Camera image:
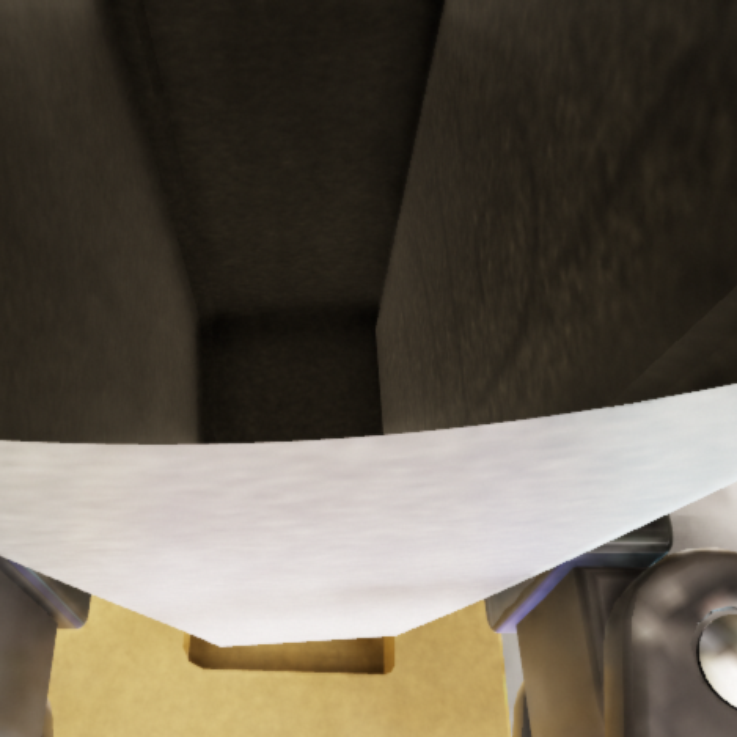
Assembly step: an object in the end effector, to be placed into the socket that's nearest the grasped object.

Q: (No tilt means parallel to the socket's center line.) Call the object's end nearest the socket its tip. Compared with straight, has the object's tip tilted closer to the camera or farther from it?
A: Farther from the camera.

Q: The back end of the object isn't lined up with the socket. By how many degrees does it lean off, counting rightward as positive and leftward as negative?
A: -2°

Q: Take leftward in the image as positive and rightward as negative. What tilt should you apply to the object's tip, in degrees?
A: 2°

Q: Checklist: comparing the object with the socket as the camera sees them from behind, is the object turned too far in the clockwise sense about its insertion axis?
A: No
